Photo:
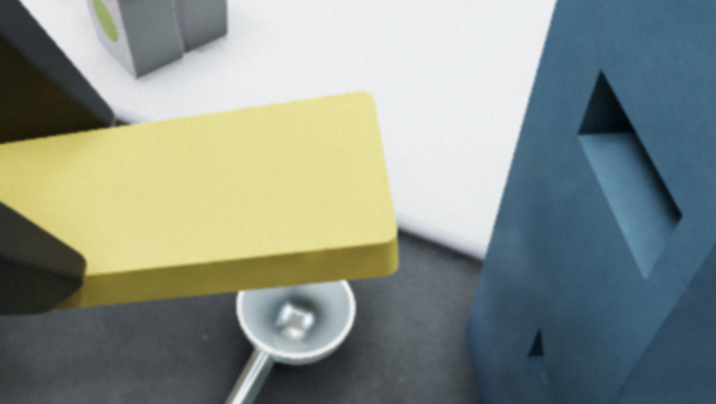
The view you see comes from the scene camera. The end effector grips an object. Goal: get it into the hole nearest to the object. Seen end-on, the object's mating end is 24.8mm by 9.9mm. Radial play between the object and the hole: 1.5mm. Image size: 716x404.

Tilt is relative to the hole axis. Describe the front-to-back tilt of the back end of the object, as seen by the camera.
Leaning away from the camera
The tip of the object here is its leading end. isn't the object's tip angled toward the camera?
yes
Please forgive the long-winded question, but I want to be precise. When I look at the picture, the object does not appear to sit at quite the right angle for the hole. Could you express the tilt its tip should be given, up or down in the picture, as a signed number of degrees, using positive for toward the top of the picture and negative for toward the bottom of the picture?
-4°
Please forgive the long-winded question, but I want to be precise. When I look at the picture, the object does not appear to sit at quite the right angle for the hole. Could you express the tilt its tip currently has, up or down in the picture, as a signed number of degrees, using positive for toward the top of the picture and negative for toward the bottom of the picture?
+4°
